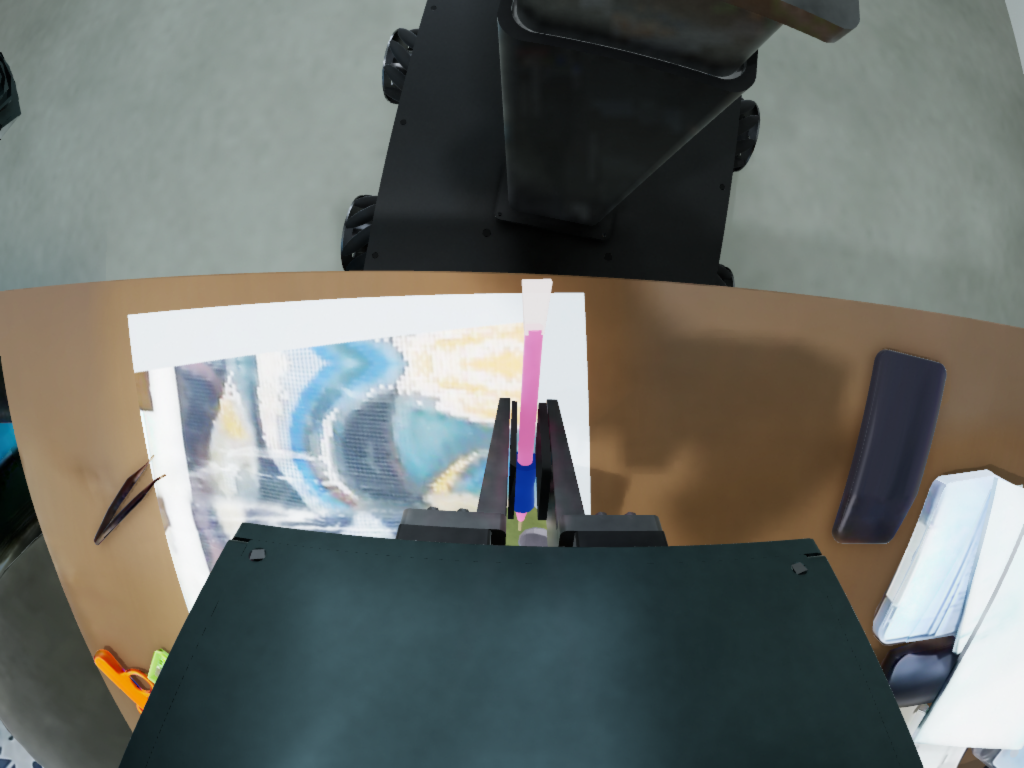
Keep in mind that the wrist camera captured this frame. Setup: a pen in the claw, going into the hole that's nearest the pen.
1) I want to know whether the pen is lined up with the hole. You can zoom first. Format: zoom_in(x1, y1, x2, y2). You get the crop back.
zoom_in(460, 460, 610, 610)
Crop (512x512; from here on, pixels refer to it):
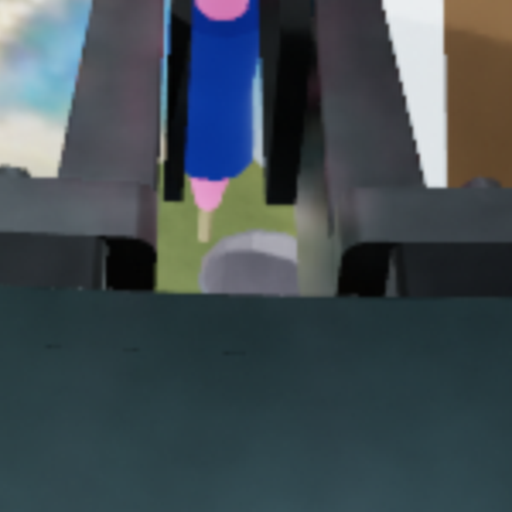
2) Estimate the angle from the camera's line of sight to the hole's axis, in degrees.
39 degrees
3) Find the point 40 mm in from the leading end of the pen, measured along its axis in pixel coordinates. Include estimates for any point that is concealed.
[219, 36]
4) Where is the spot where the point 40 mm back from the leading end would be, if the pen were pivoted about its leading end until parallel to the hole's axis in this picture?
[218, 25]
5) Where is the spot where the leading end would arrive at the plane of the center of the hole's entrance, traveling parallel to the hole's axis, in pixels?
[200, 296]
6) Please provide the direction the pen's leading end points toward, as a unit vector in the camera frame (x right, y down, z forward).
[-0.03, 0.80, 0.60]
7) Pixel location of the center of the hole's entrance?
[262, 278]
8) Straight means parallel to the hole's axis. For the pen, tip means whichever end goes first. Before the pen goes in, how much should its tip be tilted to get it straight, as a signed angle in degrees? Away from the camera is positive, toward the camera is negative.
-3°
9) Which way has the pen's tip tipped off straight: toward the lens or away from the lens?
Away from the lens, by 3°.
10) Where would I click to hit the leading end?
[204, 236]
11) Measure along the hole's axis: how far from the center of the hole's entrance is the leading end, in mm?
13.4 mm
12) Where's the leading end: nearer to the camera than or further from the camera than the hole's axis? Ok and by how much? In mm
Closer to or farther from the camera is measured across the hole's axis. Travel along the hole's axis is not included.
Nearer, 4.3 mm
